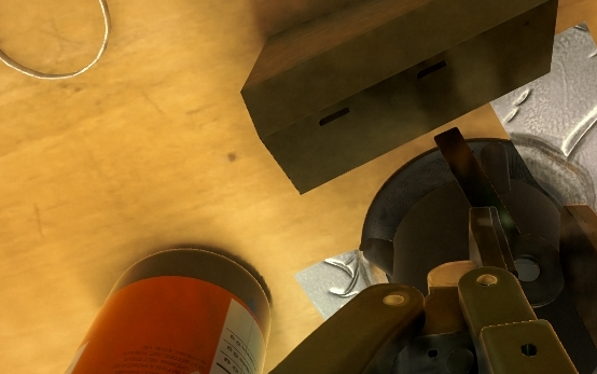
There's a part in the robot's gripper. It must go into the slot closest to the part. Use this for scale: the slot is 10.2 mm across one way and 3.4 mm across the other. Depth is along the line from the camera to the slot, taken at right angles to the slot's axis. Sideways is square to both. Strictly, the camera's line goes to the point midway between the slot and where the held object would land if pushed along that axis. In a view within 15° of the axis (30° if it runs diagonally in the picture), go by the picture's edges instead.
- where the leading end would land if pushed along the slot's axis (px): (421, 91)
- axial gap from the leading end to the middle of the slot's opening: 16.3 mm
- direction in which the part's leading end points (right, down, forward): [-0.43, -0.79, 0.44]
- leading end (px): (444, 131)
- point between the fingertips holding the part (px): (524, 239)
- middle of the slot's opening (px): (431, 69)
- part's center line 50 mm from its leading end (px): (531, 277)
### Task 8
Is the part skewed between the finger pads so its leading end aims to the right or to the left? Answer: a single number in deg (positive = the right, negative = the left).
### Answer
-24
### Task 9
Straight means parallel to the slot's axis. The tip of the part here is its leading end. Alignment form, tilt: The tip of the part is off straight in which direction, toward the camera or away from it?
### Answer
The tip is off straight by 3° toward the camera.
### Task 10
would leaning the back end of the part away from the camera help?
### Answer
no
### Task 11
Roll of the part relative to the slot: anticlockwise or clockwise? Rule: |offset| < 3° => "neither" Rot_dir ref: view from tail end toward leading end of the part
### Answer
clockwise
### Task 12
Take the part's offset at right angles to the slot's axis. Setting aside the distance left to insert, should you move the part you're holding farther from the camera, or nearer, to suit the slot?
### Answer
Nearer
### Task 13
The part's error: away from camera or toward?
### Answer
Away from the camera.
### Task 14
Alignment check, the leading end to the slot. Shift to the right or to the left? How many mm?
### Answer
right, 6.4 mm
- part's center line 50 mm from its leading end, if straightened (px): (531, 276)
